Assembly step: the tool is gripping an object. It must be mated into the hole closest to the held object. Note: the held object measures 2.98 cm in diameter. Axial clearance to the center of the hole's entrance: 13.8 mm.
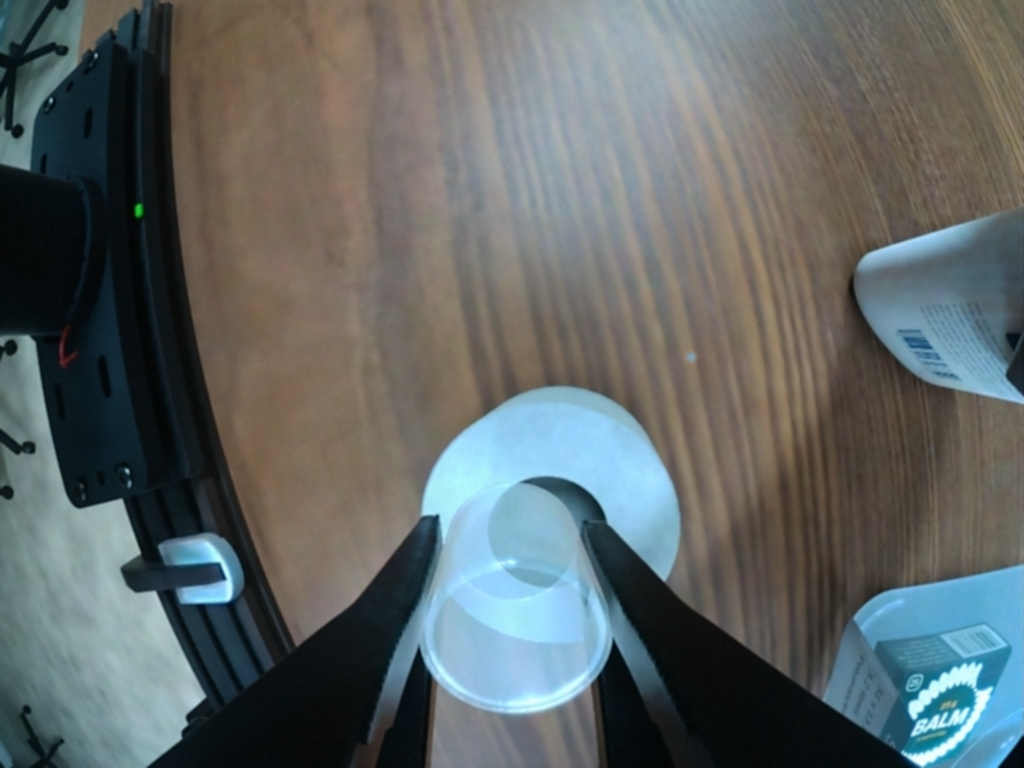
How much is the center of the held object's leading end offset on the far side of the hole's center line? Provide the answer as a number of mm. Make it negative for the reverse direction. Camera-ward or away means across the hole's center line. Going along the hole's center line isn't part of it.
-0.5
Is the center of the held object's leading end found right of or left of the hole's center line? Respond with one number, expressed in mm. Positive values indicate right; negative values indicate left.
-7.1
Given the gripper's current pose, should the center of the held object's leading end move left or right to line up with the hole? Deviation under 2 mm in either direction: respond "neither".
right
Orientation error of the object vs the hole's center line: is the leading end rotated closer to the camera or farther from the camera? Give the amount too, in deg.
farther, 4°
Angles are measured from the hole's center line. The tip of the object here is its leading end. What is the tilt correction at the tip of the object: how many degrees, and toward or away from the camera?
4° toward the camera
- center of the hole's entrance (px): (547, 534)
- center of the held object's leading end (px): (512, 544)
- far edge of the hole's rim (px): (529, 584)
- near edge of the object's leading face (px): (531, 484)
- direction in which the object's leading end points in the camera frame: [-0.01, -0.07, 1.00]
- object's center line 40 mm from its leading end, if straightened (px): (471, 640)
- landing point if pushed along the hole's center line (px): (521, 523)
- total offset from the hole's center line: 7.1 mm
